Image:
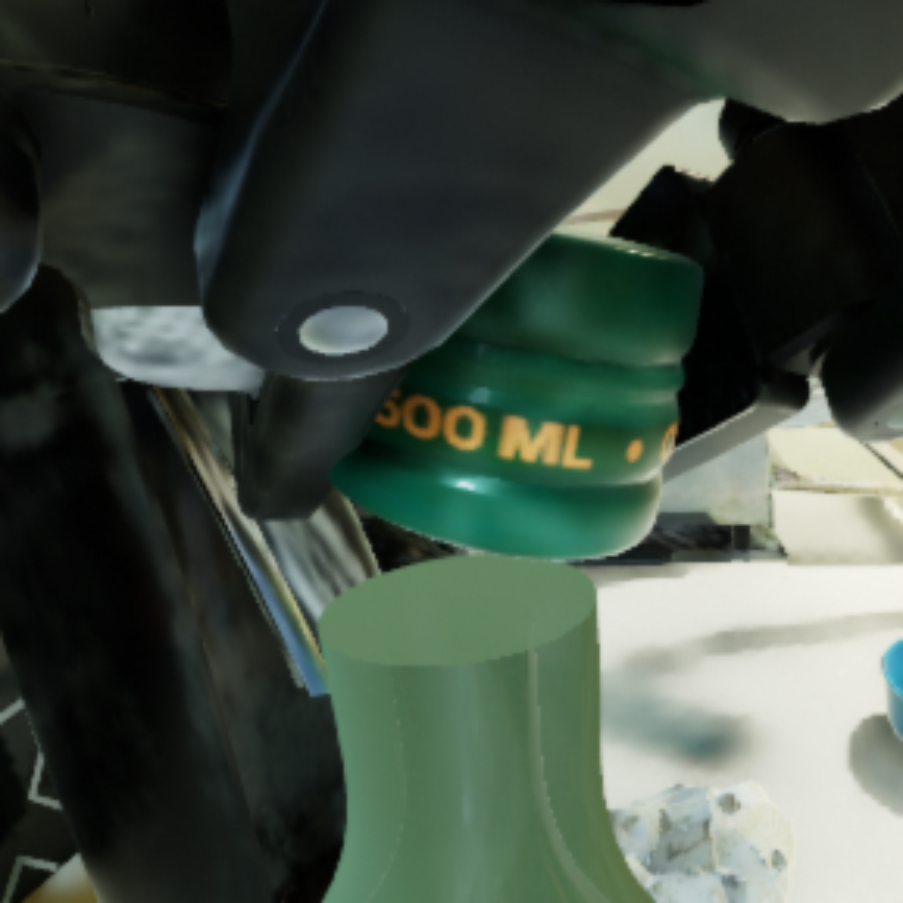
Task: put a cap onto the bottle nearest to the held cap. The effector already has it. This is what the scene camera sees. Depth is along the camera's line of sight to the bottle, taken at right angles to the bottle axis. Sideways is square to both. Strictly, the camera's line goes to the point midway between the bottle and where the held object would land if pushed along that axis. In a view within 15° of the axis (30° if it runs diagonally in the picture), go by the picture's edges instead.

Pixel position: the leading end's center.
(484, 482)

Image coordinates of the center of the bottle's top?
(455, 601)

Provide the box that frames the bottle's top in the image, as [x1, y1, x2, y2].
[317, 553, 597, 667]

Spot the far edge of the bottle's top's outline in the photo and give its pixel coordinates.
(453, 556)

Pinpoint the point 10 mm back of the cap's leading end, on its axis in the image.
(500, 374)

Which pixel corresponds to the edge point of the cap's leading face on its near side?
(492, 562)

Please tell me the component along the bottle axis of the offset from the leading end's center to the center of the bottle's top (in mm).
8.9 mm

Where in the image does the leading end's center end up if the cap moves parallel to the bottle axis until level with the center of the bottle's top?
(498, 576)

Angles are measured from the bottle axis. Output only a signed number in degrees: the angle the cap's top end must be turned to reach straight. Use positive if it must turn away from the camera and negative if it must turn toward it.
9

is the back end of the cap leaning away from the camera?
no

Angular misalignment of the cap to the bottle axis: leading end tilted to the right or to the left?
left

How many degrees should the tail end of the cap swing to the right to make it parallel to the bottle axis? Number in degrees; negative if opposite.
-18

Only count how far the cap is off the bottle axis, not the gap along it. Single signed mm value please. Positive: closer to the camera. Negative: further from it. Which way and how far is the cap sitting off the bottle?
-4.9

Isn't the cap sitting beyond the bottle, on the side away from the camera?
Yes
